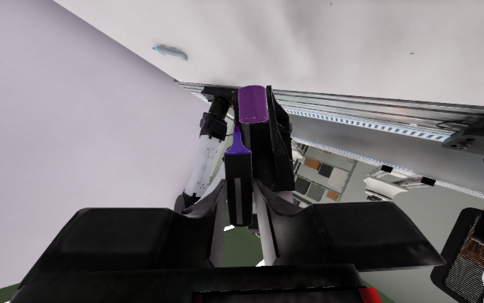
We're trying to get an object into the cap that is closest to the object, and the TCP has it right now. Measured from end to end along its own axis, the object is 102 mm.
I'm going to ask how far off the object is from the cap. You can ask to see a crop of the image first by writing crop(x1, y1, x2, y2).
crop(170, 80, 280, 190)
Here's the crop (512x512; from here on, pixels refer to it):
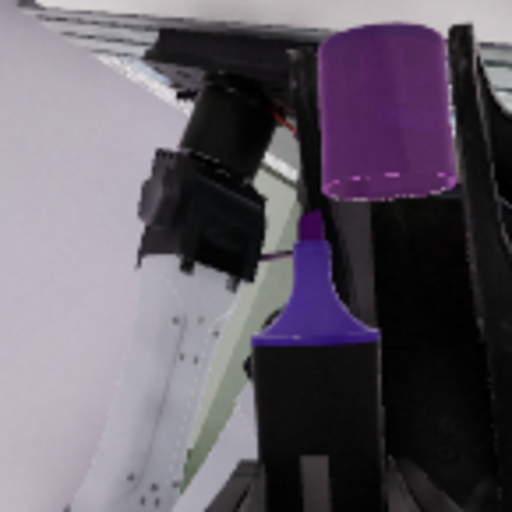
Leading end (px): (309, 210)
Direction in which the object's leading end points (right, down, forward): [-0.04, -1.00, -0.08]
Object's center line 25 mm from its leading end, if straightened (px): (315, 328)
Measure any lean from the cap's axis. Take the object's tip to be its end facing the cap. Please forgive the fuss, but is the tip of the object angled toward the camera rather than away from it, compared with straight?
Yes
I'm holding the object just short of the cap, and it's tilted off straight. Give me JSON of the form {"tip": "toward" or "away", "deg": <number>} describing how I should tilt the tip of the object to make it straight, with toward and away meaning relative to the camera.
{"tip": "away", "deg": 10}
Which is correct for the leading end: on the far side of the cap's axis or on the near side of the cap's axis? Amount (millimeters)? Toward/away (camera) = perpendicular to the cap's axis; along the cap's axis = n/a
Hard to tell from this view: somewhere between 3 mm to the near side and 7 mm to the far side. A closer look or another angle would help.
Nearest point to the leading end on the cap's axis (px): (389, 198)
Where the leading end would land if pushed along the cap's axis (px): (309, 199)
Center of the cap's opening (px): (389, 187)
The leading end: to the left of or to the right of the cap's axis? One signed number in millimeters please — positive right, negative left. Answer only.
-17
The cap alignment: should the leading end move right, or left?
Right
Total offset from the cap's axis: 17 mm
